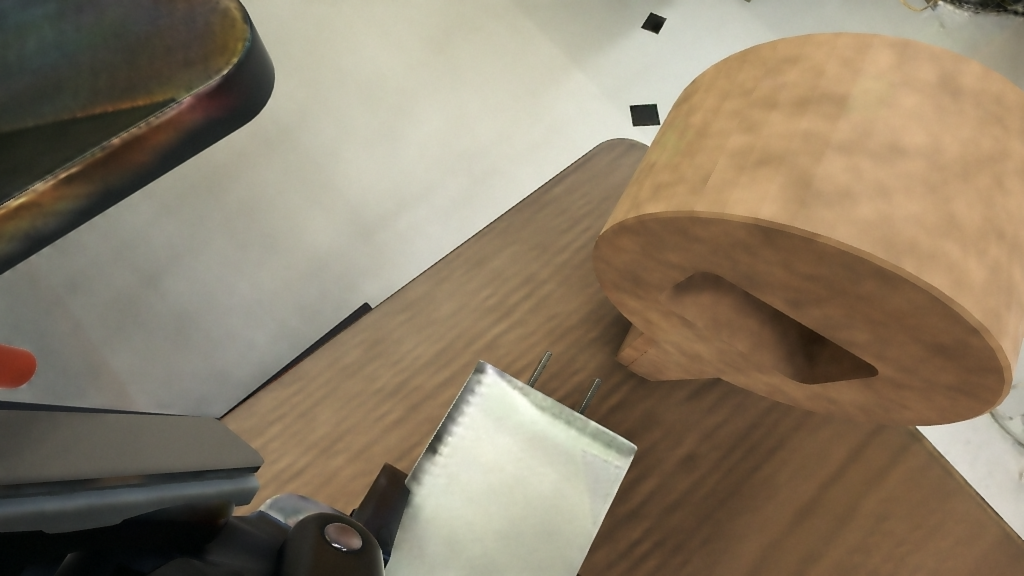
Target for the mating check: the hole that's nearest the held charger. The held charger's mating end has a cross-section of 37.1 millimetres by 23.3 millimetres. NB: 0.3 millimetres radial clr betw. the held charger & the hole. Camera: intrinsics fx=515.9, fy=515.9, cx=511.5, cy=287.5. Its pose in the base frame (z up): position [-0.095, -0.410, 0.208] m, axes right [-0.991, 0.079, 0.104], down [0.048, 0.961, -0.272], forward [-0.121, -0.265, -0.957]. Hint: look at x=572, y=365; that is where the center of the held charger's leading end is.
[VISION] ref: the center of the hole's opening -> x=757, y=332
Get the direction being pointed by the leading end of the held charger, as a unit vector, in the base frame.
[-0.56, -0.82, 0.08]
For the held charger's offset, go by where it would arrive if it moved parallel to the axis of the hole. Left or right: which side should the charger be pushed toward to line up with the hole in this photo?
right
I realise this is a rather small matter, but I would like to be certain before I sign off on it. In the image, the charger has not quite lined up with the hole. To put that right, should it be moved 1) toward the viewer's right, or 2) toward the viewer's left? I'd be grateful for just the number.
1
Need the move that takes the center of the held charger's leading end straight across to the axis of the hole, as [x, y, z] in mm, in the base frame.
[-22.2, 15.3, 17.4]
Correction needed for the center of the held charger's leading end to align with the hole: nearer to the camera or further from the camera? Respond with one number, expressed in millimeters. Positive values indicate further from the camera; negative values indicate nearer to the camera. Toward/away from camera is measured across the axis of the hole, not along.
-9.8
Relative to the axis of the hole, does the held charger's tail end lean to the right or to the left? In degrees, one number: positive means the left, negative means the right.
1
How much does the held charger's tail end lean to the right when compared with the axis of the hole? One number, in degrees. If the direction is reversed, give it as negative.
-1
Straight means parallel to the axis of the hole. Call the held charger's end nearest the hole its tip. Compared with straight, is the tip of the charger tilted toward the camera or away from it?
The tip is tilted 4° toward the camera.
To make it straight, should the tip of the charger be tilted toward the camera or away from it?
The tip should be tilted 4° away from the camera.
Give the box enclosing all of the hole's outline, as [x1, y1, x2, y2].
[653, 266, 890, 386]
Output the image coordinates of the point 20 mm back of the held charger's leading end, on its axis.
x=528, y=446
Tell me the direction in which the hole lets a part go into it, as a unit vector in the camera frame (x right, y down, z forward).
[0.50, -0.82, 0.29]
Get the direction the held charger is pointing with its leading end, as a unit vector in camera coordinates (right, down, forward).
[0.50, -0.84, 0.21]
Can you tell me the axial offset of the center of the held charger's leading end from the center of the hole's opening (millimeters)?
21.1 mm
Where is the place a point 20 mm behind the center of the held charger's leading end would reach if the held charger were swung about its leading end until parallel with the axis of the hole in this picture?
x=529, y=446
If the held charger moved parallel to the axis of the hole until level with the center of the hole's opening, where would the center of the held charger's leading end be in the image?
x=614, y=288
